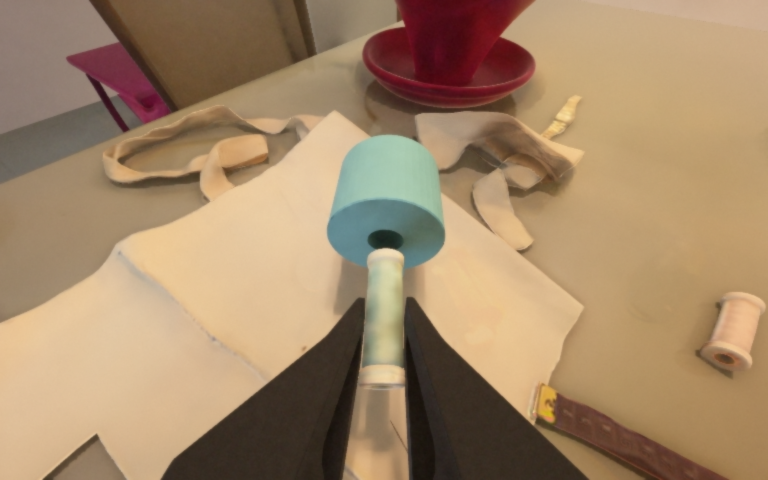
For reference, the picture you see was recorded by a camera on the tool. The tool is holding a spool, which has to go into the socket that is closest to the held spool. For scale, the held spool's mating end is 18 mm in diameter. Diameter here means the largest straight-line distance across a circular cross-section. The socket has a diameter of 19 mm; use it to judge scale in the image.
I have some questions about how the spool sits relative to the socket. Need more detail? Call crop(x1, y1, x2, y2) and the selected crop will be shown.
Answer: crop(240, 150, 480, 390)
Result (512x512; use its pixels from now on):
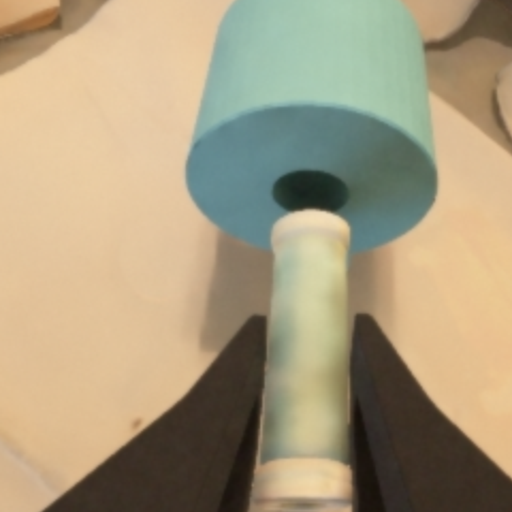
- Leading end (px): (310, 228)
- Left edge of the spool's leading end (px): (272, 227)
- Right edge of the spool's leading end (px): (349, 230)
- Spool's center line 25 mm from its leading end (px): (308, 331)
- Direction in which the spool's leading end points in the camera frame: [0.03, -0.81, 0.58]
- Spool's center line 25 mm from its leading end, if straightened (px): (305, 330)
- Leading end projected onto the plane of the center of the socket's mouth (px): (312, 193)

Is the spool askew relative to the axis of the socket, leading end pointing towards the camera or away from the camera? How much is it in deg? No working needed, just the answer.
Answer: Towards, 1.3°

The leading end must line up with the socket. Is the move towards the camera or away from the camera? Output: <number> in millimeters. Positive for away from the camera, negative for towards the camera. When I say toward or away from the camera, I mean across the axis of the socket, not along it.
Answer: 0.3

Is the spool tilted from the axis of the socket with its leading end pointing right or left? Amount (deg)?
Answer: Left, 1.5°
